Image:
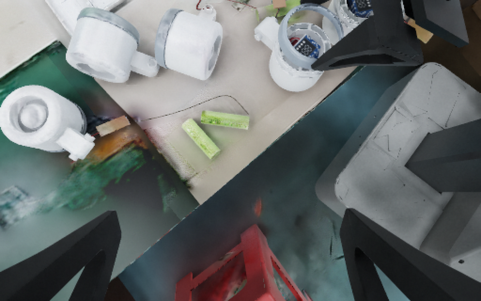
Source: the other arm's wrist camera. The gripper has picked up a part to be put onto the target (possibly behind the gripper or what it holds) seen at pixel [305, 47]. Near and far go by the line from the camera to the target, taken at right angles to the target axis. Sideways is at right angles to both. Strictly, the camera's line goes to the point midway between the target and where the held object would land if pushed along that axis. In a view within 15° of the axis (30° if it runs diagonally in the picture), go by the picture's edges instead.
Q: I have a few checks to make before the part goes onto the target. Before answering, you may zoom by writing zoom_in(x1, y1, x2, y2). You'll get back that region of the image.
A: zoom_in(270, 10, 370, 110)
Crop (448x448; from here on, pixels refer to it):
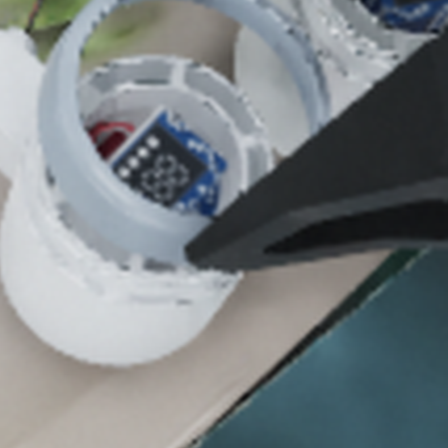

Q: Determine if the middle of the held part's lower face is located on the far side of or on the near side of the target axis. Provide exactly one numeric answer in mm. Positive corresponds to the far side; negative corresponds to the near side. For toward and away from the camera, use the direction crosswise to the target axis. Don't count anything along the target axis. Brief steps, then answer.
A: Bottom at (178, 127), target at (158, 164)
Gap along the axis ≈ 15.3 mm
Pushed straight on, it lands at (159, 163)
Its miss has a component of 1.4 px to the far side
Scale that way ≈ 4.32 px/mm
Offset = 1.4 / 4.32 = 0.3 mm
Final answer: 0.3

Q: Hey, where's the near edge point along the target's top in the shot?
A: (107, 266)

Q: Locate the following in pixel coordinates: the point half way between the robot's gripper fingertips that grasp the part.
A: (180, 118)

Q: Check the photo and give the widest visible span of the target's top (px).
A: 237 px

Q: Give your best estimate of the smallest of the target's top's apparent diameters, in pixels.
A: 221 px

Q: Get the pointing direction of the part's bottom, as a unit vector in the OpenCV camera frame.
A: [-0.13, 0.15, 0.98]

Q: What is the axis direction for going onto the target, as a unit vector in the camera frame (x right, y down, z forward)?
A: [-0.03, 0.14, 0.99]

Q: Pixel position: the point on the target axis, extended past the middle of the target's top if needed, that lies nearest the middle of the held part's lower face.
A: (176, 127)
